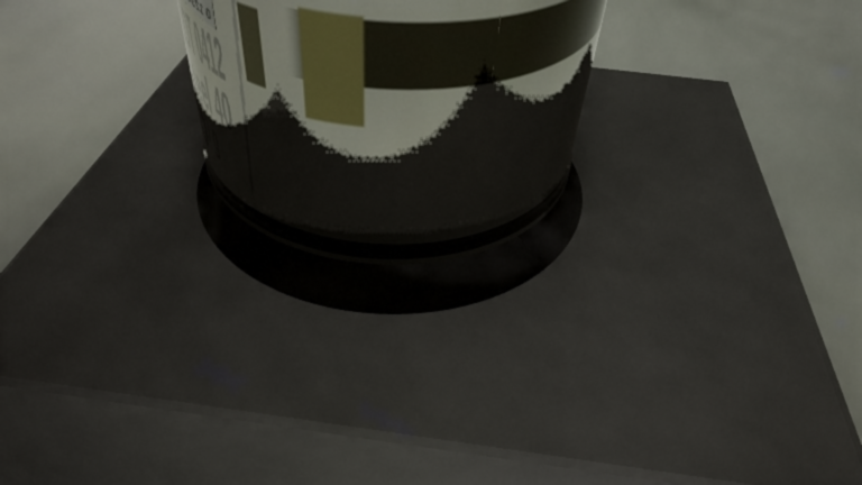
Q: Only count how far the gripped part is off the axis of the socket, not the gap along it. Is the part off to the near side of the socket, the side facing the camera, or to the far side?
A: far

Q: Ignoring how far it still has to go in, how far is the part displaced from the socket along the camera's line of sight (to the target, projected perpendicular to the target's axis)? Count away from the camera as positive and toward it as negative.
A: +9.7 mm

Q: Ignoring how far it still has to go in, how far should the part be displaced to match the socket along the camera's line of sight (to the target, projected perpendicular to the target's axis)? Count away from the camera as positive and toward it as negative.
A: -9.7 mm
